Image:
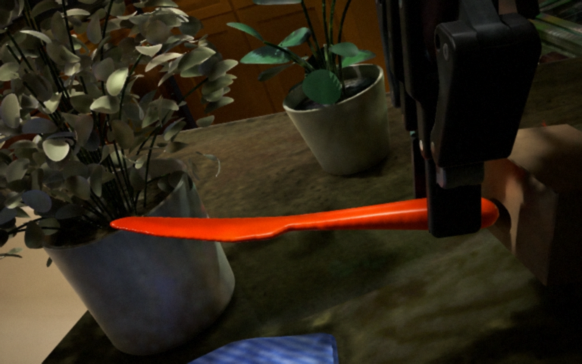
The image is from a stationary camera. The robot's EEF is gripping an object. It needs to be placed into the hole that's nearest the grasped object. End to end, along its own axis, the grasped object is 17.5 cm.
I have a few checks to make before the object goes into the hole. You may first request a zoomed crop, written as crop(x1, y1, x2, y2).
crop(340, 120, 560, 340)
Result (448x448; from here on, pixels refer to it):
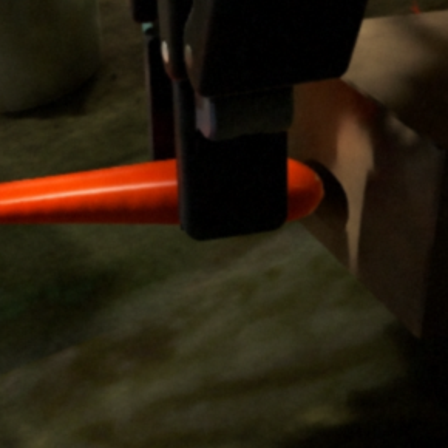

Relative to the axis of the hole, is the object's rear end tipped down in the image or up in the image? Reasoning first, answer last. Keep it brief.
Leading end at (320, 185)
50 mm back along its center line: (99, 198)
If it were straight, that would be at (105, 213)
The difference has a component of 16.2 px up in the image
At about 4.59 px/mm, that's 16.2 / 4.59 = 3.5 mm
Its rear end leans asin(3.5 / 50) = 4° that way, so its leading end points down in the image
Answer: up

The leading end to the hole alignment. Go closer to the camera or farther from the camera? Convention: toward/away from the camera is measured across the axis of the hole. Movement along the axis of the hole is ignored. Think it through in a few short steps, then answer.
Leading end at (320, 185), hole at (324, 194)
Gap along the axis ≈ 1.9 mm
Pushed straight in, it lands at (328, 184)
Its miss has a component of 6.0 px closer to the camera
Scale that way ≈ 2.07 px/mm
Offset = 6.0 / 2.07 = 2.9 mm
Answer: farther

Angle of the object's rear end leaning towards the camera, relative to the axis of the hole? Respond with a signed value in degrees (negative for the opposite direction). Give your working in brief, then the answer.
If it were straight, the object would be seen about 64° from end-on
It's seen about 68° from end-on
Its rear end leans 68 - 64 = 4° farther from the camera, so its leading end points closer to the camera
Answer: -4

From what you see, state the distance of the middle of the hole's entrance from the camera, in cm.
30.7 cm

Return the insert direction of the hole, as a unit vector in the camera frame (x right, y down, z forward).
[0.98, -0.11, 0.15]

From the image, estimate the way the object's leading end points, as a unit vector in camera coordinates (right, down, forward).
[1.00, -0.05, 0.08]
